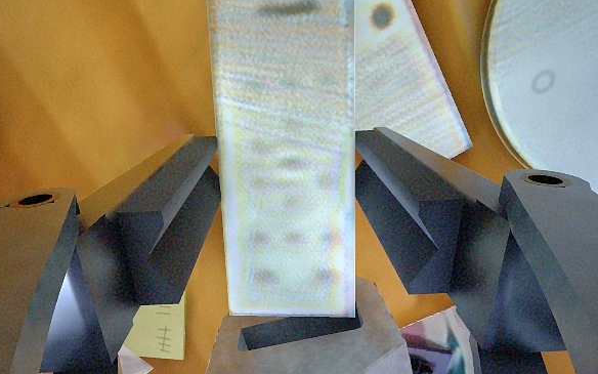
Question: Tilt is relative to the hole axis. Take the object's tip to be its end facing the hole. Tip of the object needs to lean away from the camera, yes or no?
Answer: Yes
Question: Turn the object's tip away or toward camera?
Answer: away
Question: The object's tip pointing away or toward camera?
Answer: toward
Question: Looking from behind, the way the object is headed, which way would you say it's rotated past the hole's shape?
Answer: Clockwise.
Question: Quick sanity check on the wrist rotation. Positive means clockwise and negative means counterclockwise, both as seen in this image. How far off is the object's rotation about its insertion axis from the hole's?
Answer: 4°
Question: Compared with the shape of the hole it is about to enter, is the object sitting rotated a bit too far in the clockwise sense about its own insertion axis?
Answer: Yes
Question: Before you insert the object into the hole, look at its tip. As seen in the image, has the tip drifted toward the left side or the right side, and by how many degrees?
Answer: The left side, 14 degrees
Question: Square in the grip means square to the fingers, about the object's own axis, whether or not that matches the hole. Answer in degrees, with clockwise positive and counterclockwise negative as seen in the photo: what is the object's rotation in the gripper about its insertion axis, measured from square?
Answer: +6°
